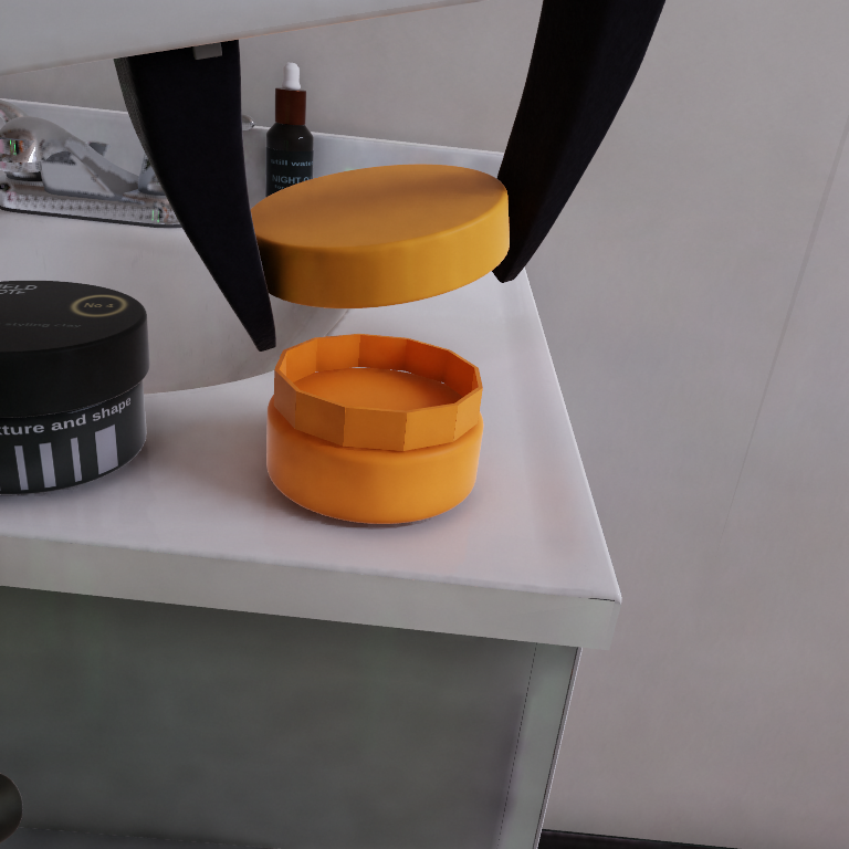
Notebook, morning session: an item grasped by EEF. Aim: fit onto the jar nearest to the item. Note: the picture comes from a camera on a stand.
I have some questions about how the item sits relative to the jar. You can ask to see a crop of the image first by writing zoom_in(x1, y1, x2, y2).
zoom_in(130, 70, 560, 500)
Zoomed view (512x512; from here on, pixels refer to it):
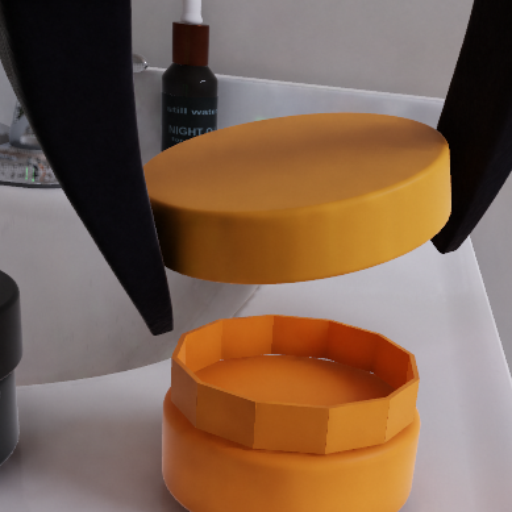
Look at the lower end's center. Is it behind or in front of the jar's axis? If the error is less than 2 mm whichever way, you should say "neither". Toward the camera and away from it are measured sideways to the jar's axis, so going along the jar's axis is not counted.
In front
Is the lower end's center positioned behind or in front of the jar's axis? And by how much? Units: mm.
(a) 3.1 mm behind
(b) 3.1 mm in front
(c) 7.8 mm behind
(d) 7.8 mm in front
d
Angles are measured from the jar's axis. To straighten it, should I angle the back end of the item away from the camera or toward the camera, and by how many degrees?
Away from the camera, 7 degrees
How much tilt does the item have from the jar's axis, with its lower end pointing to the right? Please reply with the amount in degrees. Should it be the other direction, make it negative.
11
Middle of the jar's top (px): [297, 355]
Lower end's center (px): [299, 221]
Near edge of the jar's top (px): [294, 407]
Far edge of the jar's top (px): [300, 314]
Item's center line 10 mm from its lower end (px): [294, 181]
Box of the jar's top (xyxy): [171, 313, 418, 408]
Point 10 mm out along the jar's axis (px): [300, 320]
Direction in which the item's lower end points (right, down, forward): [0.10, 0.83, 0.54]
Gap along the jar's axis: 38.0 mm
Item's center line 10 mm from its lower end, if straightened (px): [302, 179]
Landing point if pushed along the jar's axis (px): [288, 365]
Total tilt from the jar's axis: 14 degrees
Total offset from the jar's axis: 8.1 mm
